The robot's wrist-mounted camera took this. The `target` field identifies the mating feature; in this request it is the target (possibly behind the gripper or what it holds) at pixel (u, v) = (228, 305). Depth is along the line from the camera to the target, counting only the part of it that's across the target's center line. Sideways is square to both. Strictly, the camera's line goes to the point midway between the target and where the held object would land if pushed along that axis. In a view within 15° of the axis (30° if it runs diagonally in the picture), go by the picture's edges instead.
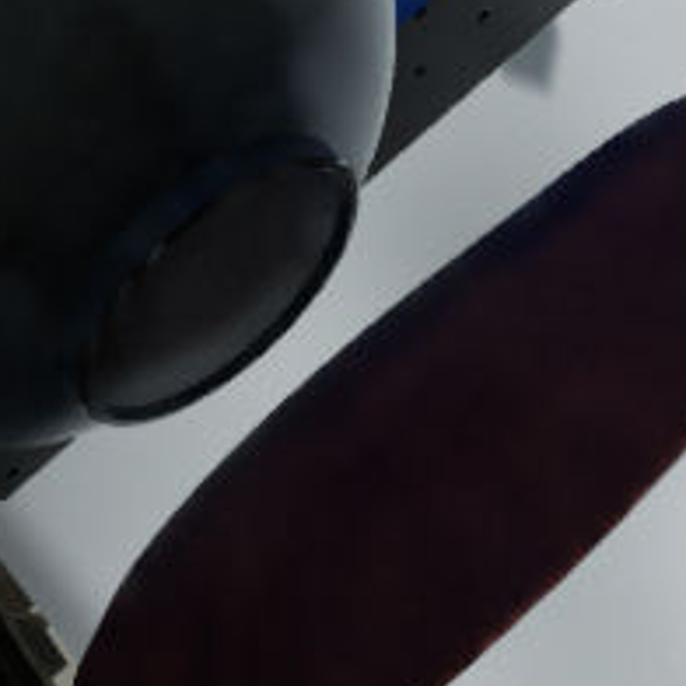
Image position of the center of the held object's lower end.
(346, 399)

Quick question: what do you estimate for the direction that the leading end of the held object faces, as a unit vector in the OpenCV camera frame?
[-0.66, -0.72, 0.21]

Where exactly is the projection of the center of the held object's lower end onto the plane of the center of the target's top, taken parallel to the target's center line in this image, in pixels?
(251, 299)

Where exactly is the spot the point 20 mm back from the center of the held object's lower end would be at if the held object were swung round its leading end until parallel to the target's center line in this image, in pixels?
(438, 495)

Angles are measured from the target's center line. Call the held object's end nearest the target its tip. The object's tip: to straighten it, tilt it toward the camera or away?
Away, by 9°.

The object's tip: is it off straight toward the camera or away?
Toward, by 9°.

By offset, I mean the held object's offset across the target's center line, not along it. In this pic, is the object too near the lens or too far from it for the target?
Too far

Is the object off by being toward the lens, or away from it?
Away from the lens, 4.4 mm.
